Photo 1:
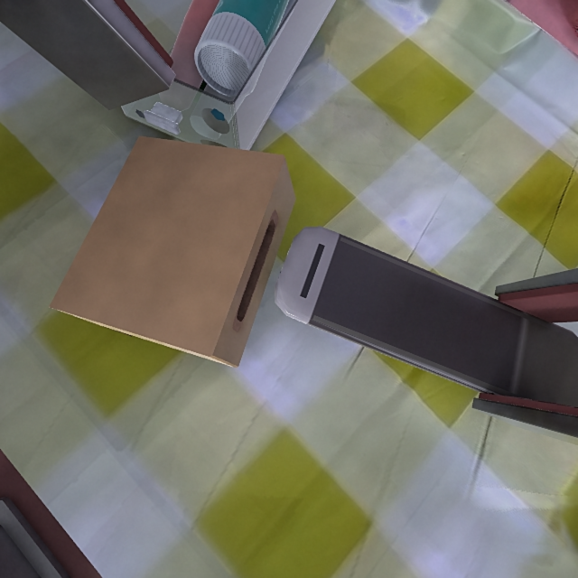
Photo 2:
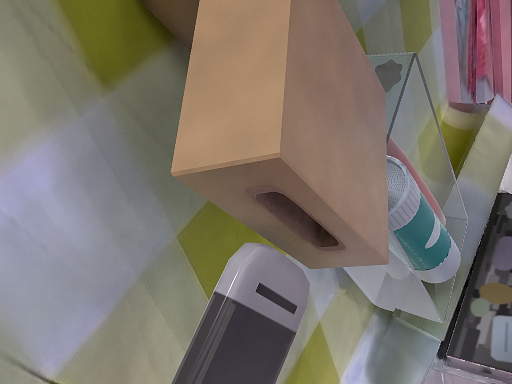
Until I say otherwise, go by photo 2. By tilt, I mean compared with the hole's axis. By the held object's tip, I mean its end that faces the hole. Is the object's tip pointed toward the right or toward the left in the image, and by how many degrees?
Toward the right, 20°
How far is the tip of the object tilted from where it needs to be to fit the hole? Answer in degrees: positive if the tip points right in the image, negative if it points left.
+20°
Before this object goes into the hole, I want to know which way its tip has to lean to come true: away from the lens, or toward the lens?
Away from the lens
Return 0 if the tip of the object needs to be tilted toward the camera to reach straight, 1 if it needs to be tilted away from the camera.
1
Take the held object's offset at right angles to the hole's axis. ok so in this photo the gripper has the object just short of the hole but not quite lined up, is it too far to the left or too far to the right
too far to the left
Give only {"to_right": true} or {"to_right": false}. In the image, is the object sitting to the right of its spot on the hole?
{"to_right": false}
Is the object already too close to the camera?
No
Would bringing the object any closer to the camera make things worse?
No
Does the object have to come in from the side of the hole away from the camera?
Yes
